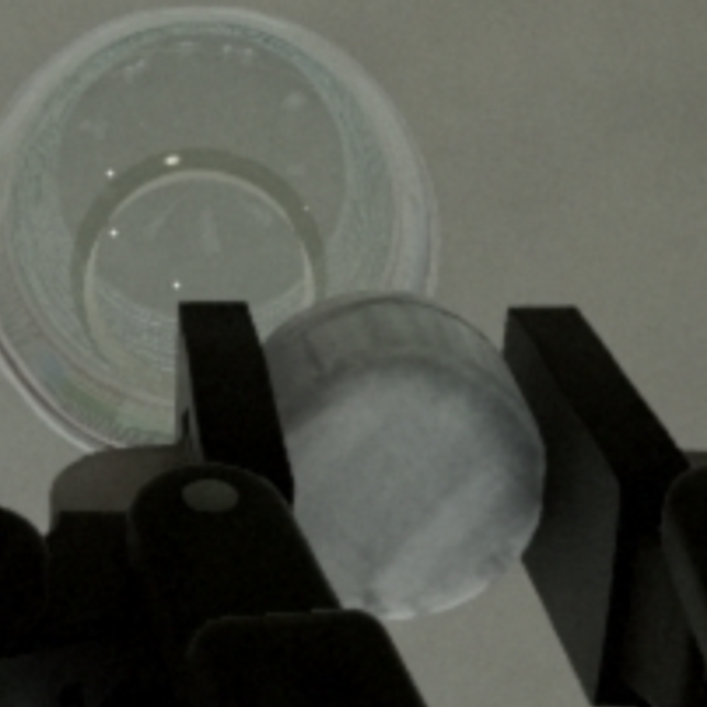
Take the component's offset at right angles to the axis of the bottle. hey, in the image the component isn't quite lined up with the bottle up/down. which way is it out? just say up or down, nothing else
down

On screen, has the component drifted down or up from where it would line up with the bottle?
Down

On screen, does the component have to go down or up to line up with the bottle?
Up

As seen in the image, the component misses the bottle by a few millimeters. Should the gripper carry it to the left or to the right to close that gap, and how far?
To the left, 17.5 mm

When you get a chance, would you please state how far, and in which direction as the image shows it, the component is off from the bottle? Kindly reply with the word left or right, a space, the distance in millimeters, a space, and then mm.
right 17.5 mm

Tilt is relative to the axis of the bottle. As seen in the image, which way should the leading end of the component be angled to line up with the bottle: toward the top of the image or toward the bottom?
bottom

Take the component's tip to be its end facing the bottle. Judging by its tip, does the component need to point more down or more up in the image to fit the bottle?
down

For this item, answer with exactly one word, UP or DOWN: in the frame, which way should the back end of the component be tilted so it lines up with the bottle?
UP

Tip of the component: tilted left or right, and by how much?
Left by 4°

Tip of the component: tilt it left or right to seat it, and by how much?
Right by 4°

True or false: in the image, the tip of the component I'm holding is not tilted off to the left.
False
